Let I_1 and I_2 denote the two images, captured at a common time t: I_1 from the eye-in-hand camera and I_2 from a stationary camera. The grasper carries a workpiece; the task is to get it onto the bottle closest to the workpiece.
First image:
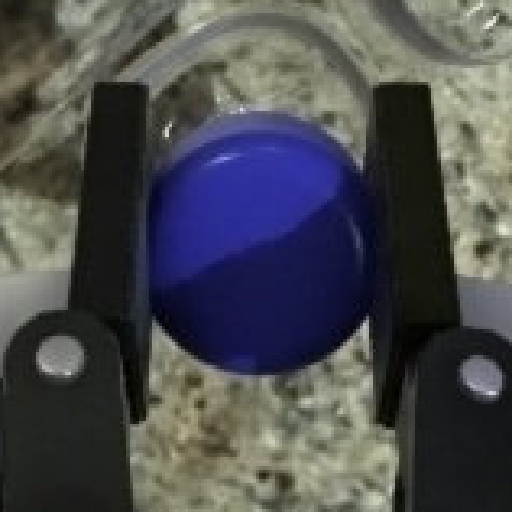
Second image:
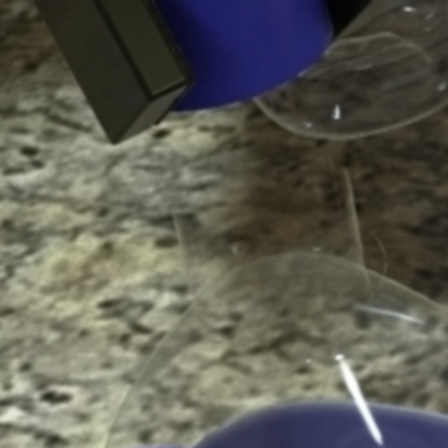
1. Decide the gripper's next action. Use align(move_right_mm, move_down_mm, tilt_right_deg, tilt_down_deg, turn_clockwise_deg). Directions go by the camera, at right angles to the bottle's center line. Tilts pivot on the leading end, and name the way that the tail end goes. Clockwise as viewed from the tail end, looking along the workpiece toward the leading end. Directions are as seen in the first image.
align(0.3, -4.1, 1, -8, 0)
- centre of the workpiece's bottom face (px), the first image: (259, 225)
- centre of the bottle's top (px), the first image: (258, 186)
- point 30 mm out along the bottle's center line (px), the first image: (262, 199)
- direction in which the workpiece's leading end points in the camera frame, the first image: [0.02, -0.18, 0.98]
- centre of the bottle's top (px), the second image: (261, 195)
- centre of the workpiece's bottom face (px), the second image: (222, 57)
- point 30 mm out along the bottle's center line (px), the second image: (225, 15)
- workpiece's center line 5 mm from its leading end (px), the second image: (213, 24)
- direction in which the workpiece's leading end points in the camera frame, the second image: [0.24, 0.81, 0.54]
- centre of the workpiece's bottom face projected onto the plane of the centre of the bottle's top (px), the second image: (247, 182)
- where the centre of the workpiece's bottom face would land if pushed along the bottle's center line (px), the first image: (256, 213)
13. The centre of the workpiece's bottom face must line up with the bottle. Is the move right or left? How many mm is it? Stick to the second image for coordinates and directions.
right, 1.6 mm
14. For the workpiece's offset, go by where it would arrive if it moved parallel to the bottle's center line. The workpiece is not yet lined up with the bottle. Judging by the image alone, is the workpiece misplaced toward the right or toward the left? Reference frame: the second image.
Toward the left
